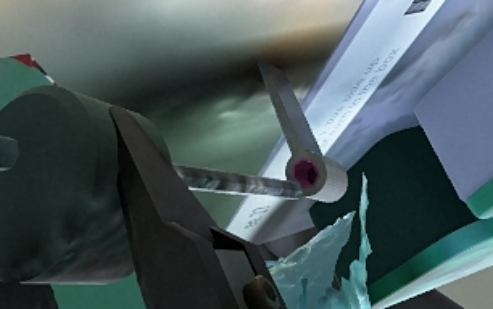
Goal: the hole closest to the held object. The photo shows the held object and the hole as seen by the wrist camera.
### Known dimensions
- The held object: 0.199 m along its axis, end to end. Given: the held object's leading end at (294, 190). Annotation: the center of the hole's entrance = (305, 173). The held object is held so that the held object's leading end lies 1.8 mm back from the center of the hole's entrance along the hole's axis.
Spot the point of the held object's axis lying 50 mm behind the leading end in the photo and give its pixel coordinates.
(223, 172)
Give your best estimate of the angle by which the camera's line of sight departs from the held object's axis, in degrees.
25°
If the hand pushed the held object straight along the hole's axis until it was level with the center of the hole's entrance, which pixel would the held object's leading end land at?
(296, 191)
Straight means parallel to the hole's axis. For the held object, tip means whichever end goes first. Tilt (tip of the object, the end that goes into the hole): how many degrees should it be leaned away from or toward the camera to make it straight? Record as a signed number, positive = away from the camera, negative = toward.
2°
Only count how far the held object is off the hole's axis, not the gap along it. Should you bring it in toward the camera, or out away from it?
In toward the camera
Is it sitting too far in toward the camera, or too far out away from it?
Too far out away from it
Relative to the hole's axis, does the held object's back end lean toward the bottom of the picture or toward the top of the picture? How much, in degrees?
0°
